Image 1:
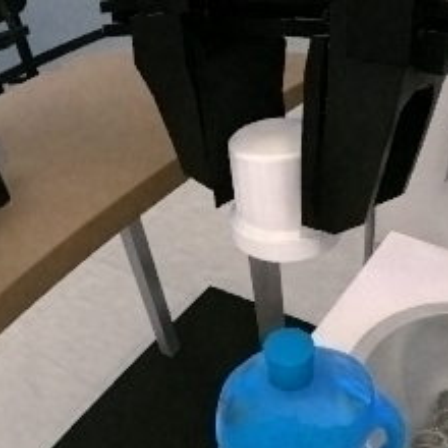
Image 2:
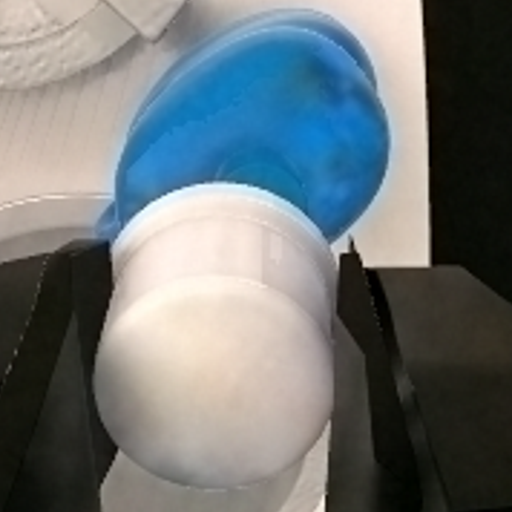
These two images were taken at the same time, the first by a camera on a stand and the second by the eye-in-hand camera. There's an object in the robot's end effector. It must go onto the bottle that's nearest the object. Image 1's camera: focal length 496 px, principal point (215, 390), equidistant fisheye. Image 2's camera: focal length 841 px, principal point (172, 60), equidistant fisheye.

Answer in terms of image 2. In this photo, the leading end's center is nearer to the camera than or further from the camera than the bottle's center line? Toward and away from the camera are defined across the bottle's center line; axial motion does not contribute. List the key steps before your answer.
Image 2: leading end at (220, 297), bottle at (259, 209)
Image 1: leading end at (288, 228), bottle at (289, 345)
Let g be the gap along the axis, d the offset away from image 2's camera, and s the offset to the right in image 2
s ≈ -4.9 mm
In image 2 it looks 9.1 mm out along the axis: 0.28 g + 0.96 d + 0.06 s = 9.1
In image 1 it looks 26.5 mm out along the axis: 0.68 g + 0.58 d + 0.45 s = 26.5
Solving: g = 45.1 mm, d = -3.4 mm
Final answer: Nearer

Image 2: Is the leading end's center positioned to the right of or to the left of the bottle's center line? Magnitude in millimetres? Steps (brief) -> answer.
Leading end at (220, 297), bottle at (259, 209)
Gap along the axis ≈ 45.0 mm
Pushed straight on, it lands at (227, 191)
Its miss has a component of 31.2 px to the left
Scale that way ≈ 6.31 px/mm
Offset = 31.2 / 6.31 = 4.9 mm
Final answer: 4.9 mm left
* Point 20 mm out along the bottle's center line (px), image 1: (285, 295)
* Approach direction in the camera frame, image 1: [0.16, 0.61, 0.78]
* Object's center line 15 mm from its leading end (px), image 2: (217, 352)
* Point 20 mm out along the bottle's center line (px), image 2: (262, 249)
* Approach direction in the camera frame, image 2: [0.08, -0.10, 0.99]
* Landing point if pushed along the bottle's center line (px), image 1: (297, 358)

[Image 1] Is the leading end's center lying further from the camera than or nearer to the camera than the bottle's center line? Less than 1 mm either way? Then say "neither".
Nearer

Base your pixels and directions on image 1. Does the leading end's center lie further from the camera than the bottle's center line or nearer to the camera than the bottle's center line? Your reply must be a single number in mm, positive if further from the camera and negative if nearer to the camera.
-5.4
